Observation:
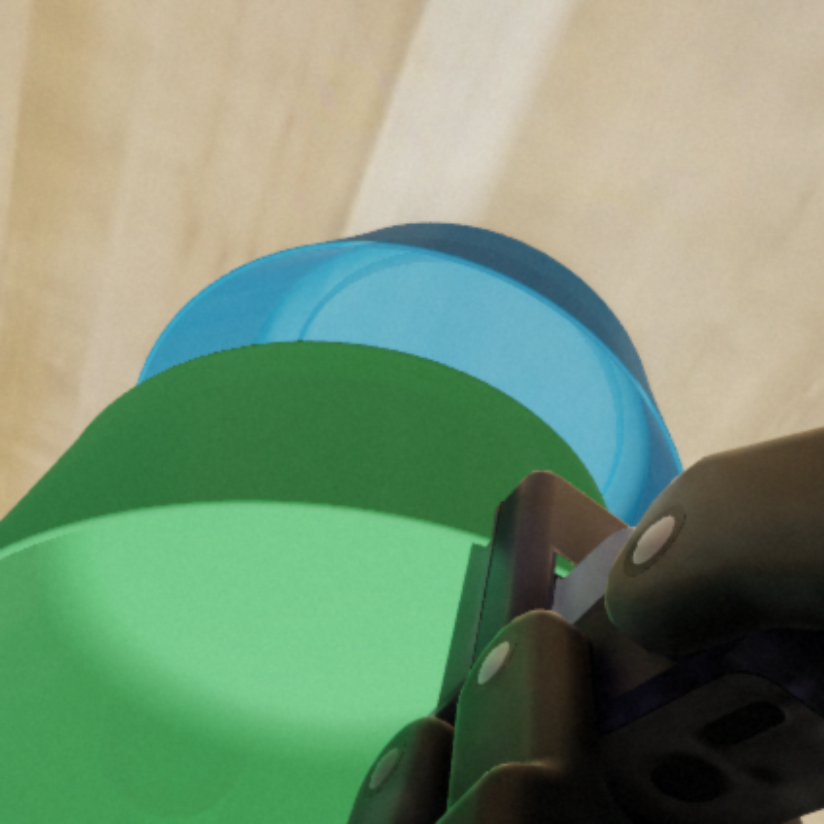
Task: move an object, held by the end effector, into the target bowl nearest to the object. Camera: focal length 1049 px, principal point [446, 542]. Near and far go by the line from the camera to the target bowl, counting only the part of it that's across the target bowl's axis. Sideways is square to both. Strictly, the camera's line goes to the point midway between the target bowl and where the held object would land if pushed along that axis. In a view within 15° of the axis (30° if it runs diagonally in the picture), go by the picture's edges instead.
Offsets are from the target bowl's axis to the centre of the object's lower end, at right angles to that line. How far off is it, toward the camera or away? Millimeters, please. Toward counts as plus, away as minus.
+10.2 mm
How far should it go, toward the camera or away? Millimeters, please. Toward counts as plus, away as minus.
-10.2 mm
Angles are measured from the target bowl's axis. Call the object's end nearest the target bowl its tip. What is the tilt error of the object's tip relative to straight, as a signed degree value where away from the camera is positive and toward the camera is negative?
-4.3°
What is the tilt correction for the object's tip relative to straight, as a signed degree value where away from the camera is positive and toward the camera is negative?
+4.3°
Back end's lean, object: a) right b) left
a
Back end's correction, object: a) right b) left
b
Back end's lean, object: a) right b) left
a
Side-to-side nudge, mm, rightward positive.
6.6 mm
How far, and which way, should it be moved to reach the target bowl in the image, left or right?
6.6 mm right
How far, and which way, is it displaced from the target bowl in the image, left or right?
6.6 mm left
